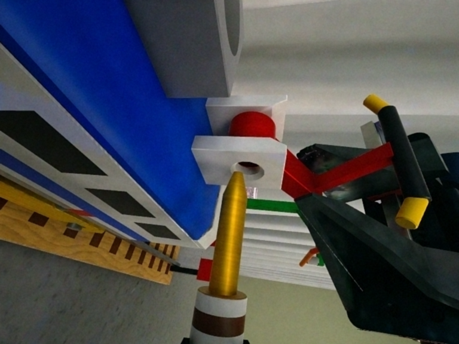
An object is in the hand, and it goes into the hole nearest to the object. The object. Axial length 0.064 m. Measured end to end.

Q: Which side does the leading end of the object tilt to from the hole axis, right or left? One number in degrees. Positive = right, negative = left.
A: -2
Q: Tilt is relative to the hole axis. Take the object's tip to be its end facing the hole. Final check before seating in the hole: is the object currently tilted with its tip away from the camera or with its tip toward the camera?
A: It is tilted with its tip 13° toward the camera.
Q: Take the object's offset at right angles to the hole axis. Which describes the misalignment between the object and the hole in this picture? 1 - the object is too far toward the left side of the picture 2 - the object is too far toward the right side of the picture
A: 1
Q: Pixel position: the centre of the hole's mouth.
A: (247, 171)
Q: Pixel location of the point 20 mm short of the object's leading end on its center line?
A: (230, 234)
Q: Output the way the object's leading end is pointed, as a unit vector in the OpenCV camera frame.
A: [0.14, -0.93, 0.33]
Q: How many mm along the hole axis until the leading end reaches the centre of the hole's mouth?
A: 1.4 mm
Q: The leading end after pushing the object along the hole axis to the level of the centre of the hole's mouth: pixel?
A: (238, 169)
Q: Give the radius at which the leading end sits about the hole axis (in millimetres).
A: 3.0
